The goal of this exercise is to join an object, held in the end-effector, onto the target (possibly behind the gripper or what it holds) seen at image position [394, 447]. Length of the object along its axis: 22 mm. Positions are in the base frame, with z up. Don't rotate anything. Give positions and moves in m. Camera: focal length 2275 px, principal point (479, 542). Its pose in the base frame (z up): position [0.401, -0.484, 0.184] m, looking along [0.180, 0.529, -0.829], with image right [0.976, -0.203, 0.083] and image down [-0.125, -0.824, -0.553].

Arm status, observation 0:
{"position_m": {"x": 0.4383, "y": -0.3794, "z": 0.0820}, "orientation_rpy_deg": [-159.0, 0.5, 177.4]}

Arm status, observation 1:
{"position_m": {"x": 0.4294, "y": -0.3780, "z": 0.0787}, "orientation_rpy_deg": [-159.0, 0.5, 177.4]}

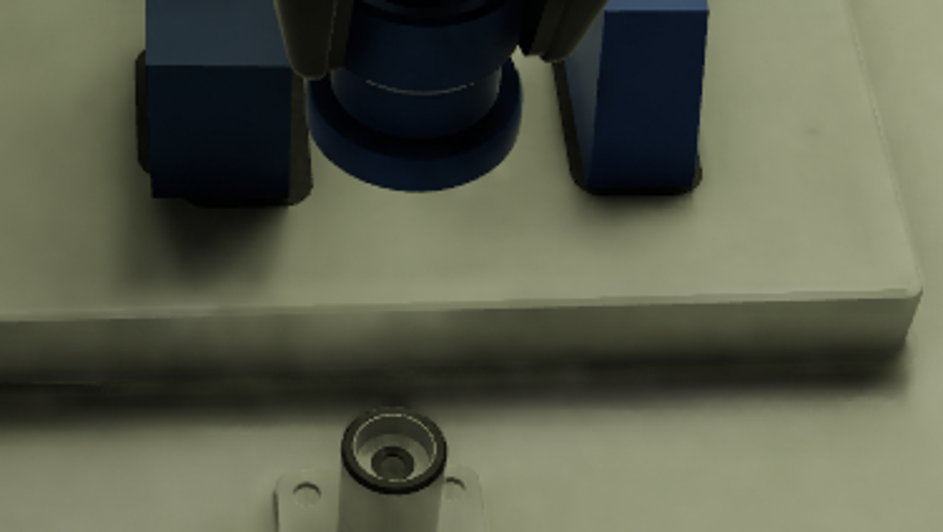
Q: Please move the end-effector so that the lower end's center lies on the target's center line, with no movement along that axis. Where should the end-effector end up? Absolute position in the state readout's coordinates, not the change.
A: {"x": 0.4289, "y": -0.3828, "z": 0.0787}

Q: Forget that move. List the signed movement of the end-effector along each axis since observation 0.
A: {"x": -0.0089, "y": 0.0014, "z": -0.0033}

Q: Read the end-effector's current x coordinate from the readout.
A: 0.4294
